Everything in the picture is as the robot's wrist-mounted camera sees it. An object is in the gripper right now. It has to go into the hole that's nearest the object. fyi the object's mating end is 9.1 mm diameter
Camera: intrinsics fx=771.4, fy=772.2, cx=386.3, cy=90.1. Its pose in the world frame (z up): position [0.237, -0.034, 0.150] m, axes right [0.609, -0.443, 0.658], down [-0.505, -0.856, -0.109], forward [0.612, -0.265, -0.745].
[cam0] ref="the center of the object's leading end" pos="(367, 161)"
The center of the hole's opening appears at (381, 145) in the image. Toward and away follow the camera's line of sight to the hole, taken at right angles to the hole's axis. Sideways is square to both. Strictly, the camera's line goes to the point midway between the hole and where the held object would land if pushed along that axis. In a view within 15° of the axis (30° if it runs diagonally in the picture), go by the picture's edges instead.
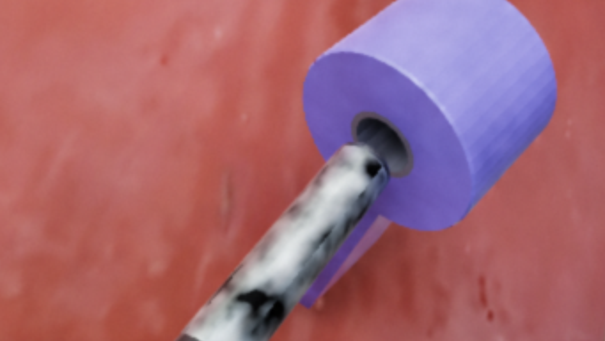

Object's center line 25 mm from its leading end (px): (269, 283)
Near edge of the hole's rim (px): (396, 132)
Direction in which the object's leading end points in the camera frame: [0.51, -0.59, 0.62]
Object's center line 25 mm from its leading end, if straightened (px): (250, 266)
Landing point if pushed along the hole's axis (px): (387, 143)
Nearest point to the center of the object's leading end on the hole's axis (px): (361, 162)
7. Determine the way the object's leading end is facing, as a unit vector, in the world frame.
[0.99, 0.11, -0.07]
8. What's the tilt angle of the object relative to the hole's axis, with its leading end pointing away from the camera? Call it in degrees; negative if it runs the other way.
+1
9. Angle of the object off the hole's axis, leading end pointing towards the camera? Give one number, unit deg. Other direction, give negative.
-1
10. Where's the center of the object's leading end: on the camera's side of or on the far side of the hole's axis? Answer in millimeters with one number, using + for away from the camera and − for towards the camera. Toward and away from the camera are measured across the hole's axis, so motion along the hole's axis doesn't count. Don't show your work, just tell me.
-1.6
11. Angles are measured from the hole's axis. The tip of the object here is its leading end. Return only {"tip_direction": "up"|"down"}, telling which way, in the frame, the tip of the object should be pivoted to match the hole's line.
{"tip_direction": "down"}
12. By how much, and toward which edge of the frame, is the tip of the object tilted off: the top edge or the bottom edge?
7° toward the top edge
